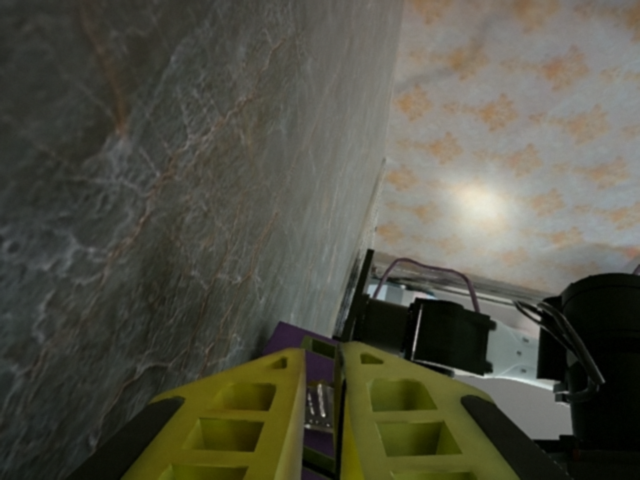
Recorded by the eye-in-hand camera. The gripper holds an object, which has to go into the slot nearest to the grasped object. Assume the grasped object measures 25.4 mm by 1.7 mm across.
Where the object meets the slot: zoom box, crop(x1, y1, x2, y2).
crop(220, 250, 450, 480)
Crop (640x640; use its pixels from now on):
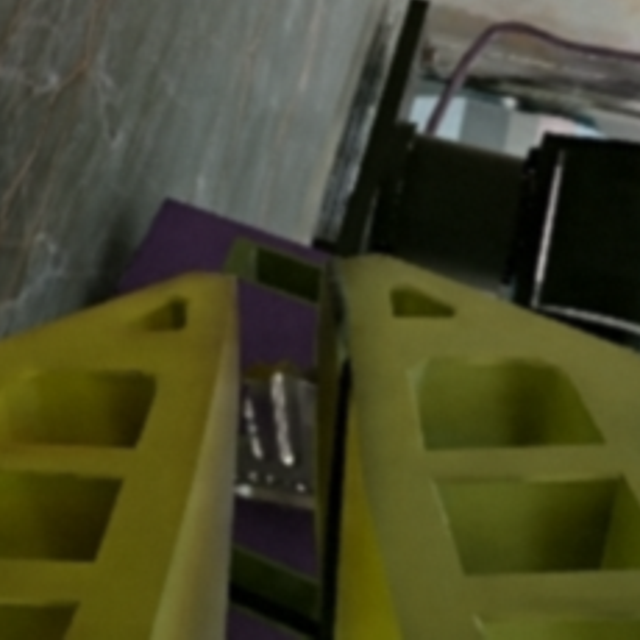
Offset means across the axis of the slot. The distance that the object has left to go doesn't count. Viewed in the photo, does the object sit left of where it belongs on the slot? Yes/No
No
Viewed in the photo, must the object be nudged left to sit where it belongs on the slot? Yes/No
Yes
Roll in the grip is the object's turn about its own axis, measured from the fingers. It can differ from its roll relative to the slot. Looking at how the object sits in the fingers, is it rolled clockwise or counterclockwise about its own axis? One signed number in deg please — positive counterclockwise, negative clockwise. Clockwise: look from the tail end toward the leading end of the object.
-10
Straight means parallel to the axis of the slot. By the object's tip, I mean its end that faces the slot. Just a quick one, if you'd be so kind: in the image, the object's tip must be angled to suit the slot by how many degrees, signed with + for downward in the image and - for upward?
+4°
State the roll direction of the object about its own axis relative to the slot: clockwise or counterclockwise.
Counterclockwise
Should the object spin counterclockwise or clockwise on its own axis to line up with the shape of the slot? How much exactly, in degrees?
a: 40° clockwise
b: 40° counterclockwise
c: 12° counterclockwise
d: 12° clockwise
d
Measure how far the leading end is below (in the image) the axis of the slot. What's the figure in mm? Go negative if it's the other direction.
-8
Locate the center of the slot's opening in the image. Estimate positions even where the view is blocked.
[231, 573]
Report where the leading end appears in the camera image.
[294, 502]
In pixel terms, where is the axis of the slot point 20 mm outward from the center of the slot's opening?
[221, 527]
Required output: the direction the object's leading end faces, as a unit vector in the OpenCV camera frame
[0.03, 0.64, 0.77]
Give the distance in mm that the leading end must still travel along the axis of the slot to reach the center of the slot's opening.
Can't tell exactly from nearly end-on: probably 0 to 10 mm. A side view would settle it.
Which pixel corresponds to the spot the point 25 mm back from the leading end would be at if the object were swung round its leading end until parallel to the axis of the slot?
[292, 433]
